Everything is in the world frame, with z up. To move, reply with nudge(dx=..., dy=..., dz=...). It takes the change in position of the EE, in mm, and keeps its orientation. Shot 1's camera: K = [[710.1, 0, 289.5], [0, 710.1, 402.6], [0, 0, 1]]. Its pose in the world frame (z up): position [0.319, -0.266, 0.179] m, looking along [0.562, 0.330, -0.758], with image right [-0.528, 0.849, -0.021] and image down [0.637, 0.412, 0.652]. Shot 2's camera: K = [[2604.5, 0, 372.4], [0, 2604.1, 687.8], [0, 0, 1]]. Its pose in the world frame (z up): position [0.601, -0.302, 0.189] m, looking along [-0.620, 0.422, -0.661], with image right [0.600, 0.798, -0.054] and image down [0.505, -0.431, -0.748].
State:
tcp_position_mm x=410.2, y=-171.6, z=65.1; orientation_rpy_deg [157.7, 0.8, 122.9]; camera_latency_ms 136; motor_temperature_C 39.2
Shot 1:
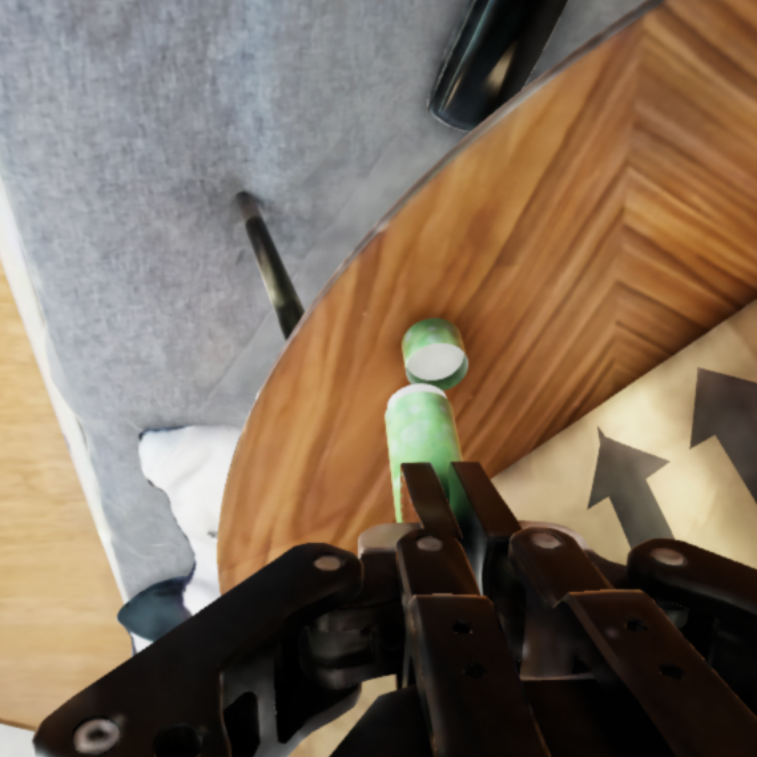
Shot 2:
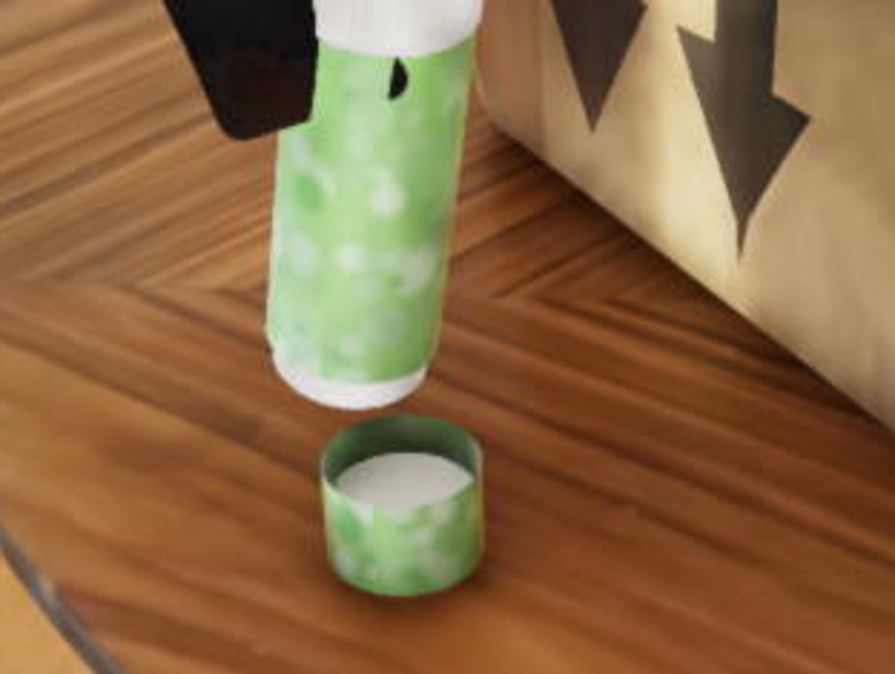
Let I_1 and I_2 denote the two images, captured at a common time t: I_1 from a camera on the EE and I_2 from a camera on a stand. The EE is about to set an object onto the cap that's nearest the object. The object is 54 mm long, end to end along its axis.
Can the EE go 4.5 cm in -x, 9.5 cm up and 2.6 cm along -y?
nudge(dx=-45.0, dy=-26.0, dz=95.0)
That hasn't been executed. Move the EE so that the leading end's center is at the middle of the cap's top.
nudge(dx=-2.6, dy=8.1, dz=-22.2)
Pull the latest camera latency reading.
136 ms
